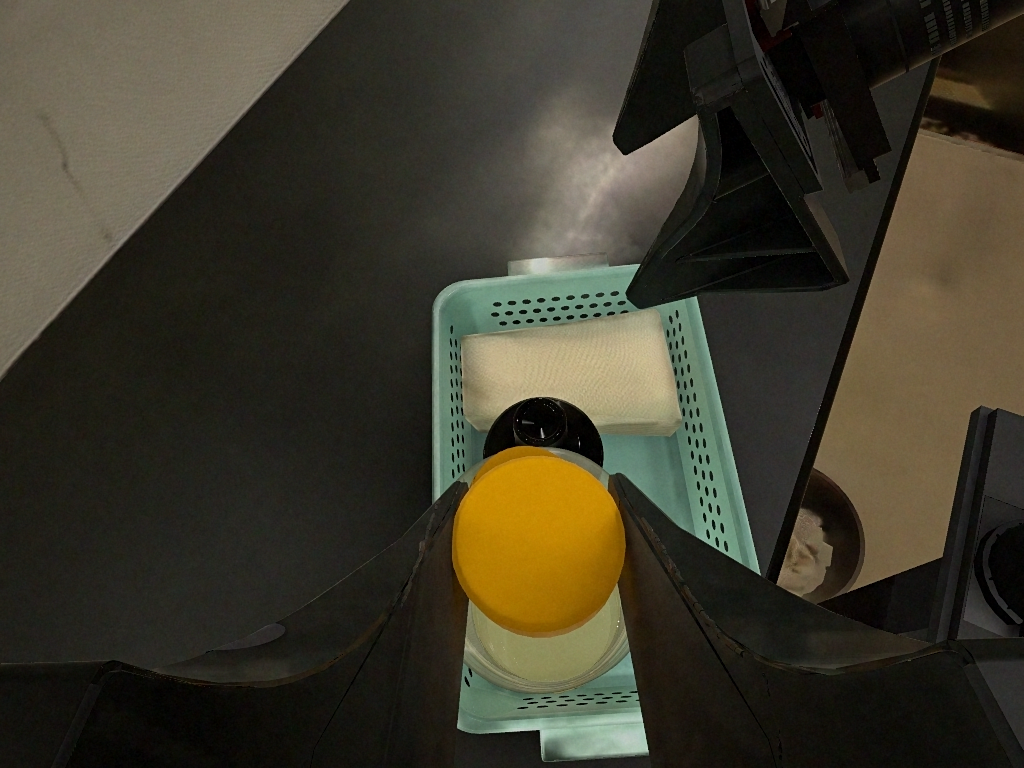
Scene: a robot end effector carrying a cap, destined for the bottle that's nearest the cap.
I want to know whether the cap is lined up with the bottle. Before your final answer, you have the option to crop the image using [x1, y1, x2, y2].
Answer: [300, 288, 780, 768]
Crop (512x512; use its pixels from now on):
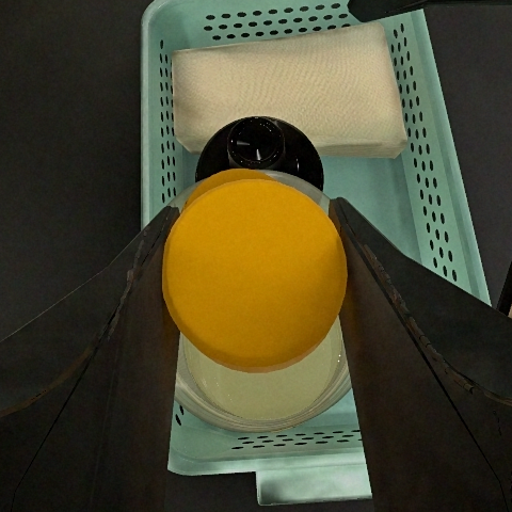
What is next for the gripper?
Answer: Move the cap 4.1 mm to the left and 17.1 mm toward the top of the picture. Then push it straight on.
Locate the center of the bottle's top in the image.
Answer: [239, 222]
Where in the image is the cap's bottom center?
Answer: [255, 282]
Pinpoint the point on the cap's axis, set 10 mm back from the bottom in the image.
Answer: [253, 271]
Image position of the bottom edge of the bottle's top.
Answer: [239, 283]
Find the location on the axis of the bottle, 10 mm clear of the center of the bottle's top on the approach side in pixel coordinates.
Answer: [236, 209]
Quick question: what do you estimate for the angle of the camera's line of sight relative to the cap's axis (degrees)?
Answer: 11 deg
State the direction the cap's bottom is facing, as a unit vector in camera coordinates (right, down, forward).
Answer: [0.07, 0.44, 0.90]
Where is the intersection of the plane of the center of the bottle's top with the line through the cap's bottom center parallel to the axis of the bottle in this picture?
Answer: [258, 299]
